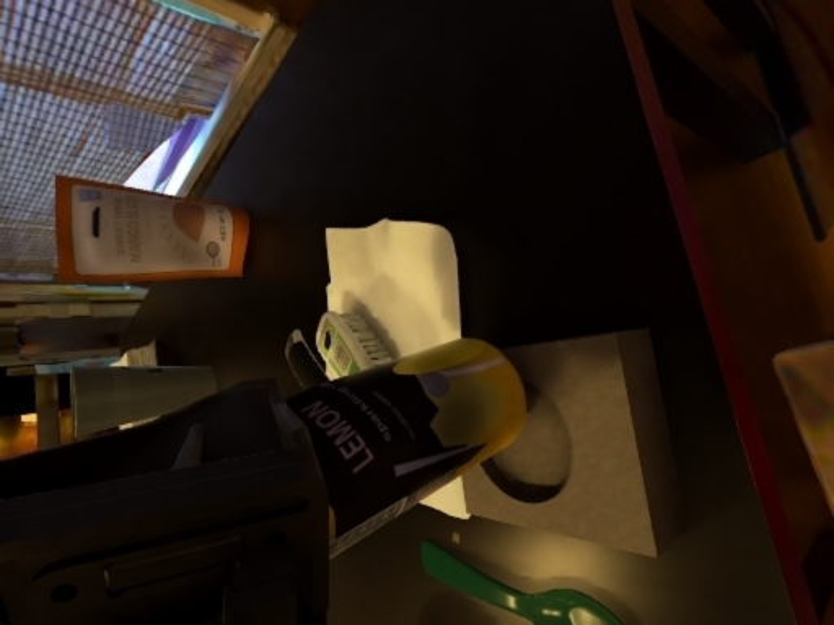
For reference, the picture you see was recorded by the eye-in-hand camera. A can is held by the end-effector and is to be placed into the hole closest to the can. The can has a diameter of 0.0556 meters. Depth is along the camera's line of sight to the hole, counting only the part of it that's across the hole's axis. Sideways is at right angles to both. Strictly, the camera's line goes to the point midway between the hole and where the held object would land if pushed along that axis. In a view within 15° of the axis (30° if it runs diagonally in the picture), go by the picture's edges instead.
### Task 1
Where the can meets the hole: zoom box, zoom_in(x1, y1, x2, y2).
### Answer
zoom_in(200, 150, 620, 570)
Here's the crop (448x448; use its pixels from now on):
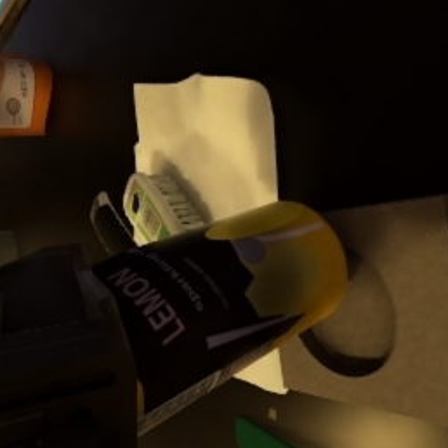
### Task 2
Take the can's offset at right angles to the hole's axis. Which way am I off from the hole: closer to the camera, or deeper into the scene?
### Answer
Deeper into the scene.
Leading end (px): (305, 254)
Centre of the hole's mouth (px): (336, 309)
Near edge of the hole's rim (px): (391, 297)
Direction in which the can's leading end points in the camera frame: [0.72, -0.18, 0.67]
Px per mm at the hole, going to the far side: 1.7
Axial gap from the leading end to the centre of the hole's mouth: 4.5 mm
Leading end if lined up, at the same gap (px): (330, 311)
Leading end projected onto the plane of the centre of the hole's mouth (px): (311, 253)
